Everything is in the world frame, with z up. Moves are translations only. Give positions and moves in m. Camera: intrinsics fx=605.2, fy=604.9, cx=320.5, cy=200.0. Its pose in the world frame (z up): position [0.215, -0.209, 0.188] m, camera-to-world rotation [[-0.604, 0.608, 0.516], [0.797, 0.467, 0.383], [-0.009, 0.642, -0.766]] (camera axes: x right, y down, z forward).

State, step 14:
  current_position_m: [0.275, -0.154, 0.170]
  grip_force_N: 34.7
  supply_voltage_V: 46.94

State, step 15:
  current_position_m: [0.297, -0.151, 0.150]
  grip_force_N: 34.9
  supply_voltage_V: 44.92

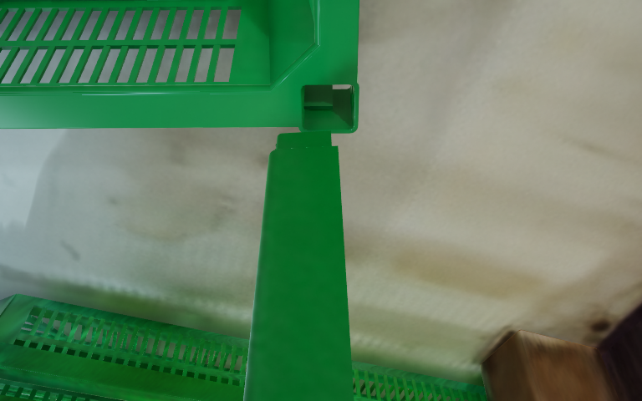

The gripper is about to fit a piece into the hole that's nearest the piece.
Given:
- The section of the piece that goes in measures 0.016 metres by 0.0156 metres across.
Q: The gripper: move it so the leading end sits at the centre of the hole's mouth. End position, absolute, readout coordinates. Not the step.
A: [0.289, -0.149, 0.133]
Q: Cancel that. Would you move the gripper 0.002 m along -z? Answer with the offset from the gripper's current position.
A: [0.000, 0.000, -0.002]
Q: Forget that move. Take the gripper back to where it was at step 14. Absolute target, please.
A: [0.275, -0.154, 0.170]
